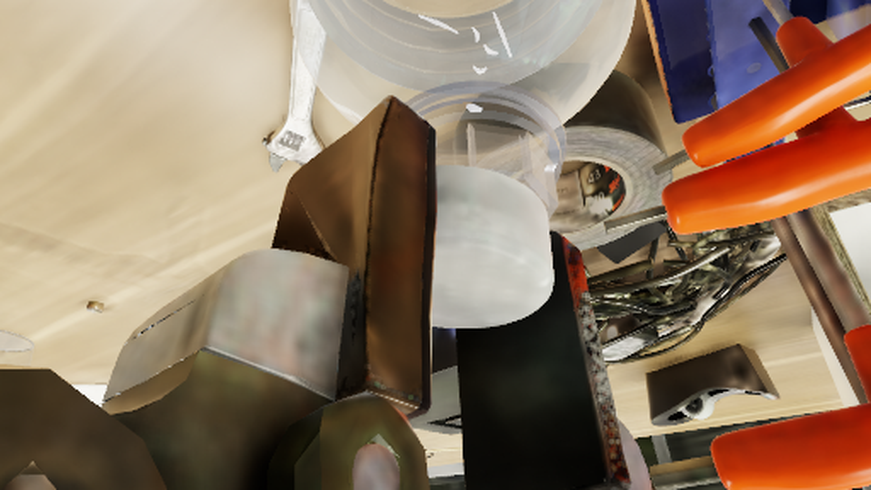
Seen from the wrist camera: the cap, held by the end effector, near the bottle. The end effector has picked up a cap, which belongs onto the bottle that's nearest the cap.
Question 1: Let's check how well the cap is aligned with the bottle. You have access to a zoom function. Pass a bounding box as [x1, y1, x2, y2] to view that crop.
[260, 70, 630, 440]
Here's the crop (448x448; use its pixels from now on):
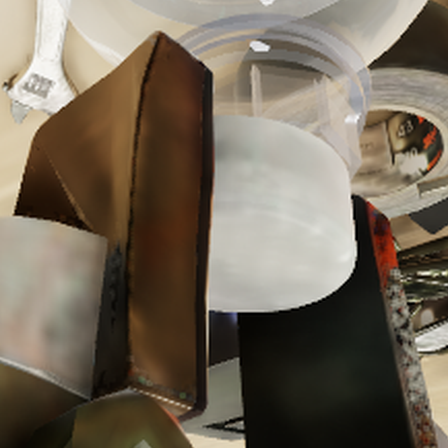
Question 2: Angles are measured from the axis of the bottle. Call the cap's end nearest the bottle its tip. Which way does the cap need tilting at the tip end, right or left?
Left
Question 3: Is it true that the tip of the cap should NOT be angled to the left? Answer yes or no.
no
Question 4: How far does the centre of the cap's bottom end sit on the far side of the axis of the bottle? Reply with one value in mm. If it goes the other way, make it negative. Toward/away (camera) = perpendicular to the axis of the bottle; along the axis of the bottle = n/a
-1
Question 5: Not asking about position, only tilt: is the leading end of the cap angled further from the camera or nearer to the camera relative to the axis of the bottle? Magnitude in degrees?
0°
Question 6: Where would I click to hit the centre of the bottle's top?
(269, 174)
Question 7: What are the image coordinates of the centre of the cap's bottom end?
(235, 186)
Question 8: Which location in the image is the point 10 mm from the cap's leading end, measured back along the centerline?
(229, 260)
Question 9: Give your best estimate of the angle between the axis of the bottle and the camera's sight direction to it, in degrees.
55°
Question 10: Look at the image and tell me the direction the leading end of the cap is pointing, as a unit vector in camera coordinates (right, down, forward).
[0.08, -0.85, 0.52]
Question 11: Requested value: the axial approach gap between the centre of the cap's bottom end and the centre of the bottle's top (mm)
2 mm
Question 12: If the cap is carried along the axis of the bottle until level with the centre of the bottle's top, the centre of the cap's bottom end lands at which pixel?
(234, 174)
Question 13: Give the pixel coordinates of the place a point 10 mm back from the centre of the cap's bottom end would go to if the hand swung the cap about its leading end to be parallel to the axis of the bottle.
(237, 260)
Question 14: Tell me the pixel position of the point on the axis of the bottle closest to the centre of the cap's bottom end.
(269, 186)
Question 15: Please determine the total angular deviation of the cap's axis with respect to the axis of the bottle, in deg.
5°
